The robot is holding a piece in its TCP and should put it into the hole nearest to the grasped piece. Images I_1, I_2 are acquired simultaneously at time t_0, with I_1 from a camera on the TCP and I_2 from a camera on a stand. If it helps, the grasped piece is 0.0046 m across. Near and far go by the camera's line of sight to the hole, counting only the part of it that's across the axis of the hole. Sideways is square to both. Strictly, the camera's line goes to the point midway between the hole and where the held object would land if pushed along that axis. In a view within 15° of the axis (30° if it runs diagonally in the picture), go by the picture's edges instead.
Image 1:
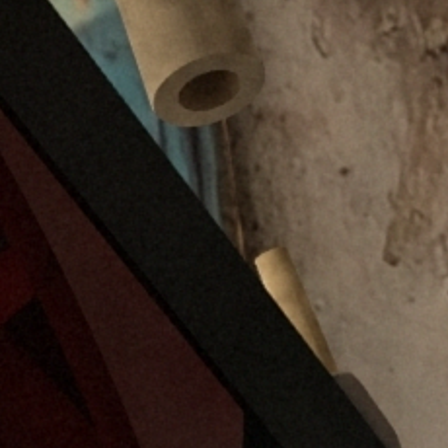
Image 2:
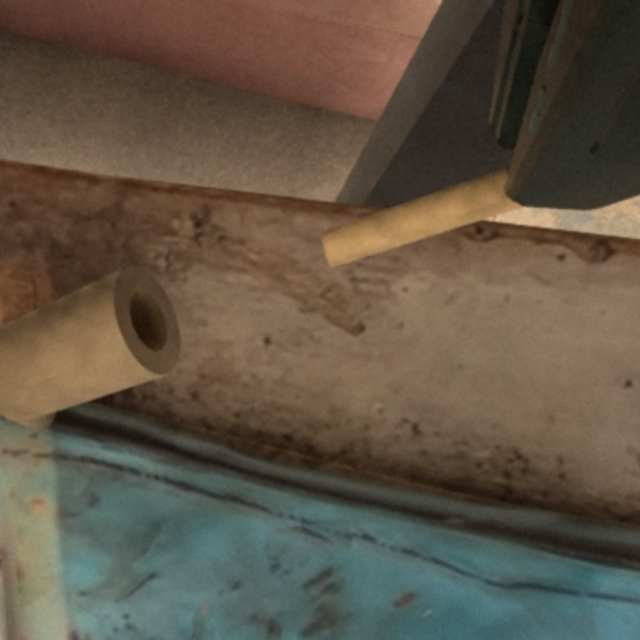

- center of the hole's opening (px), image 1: (209, 90)
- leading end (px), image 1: (271, 255)
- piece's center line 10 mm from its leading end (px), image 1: (300, 325)
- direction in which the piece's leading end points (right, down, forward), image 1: [-0.37, -0.82, 0.43]
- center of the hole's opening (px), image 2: (149, 320)
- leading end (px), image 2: (327, 249)
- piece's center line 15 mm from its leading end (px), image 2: (462, 204)
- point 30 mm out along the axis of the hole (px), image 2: (347, 241)
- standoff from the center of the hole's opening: 27 mm
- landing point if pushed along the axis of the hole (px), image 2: (149, 320)
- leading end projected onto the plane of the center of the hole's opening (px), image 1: (210, 90)
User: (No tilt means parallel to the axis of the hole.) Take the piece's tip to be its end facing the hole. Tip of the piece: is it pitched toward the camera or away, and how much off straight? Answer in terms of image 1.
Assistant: Toward, 7°
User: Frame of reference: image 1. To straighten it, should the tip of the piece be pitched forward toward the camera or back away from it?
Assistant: The tip should be pitched back away from the camera.
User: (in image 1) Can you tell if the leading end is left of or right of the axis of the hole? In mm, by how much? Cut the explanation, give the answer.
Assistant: 0 mm
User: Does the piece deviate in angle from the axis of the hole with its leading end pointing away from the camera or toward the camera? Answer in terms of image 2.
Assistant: toward
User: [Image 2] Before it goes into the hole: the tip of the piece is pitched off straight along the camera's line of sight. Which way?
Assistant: Toward the lens
